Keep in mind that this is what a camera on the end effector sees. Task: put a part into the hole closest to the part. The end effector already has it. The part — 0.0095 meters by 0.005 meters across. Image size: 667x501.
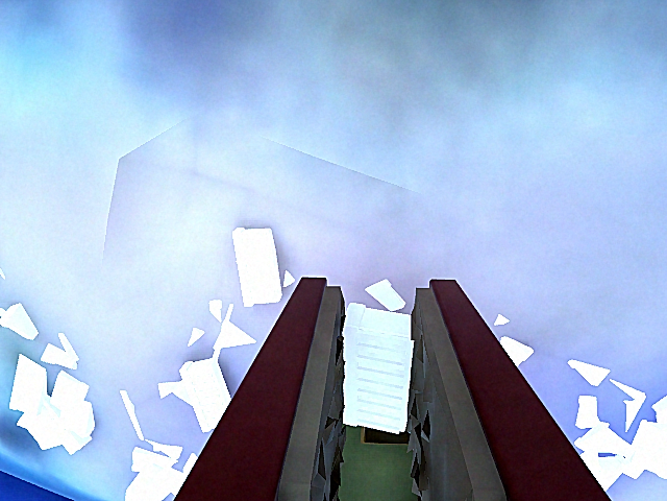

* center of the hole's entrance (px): (393, 432)
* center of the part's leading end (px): (376, 417)
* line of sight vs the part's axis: 37°
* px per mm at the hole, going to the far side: 3.6
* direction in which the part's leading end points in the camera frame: [0.02, 0.82, 0.57]
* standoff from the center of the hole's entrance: 9 mm
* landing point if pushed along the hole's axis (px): (376, 465)
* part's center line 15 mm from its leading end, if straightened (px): (374, 328)
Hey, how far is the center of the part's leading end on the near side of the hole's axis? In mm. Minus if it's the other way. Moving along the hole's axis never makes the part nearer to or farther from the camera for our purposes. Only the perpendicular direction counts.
8
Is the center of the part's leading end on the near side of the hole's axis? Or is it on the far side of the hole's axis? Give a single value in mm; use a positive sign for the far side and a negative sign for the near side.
-8
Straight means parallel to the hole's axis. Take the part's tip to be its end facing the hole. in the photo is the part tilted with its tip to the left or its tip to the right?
left
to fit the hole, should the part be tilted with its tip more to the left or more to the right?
right
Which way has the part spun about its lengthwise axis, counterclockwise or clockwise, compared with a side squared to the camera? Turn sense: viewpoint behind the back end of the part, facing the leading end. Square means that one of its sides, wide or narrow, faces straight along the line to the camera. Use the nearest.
clockwise
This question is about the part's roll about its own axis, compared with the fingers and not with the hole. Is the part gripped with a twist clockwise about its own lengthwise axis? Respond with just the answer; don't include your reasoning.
yes
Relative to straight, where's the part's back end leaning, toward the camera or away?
It's leaning toward the camera.
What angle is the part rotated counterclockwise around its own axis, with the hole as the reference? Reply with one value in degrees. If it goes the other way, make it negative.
-11
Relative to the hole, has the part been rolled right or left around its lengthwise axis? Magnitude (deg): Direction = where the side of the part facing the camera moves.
11° left
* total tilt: 19°
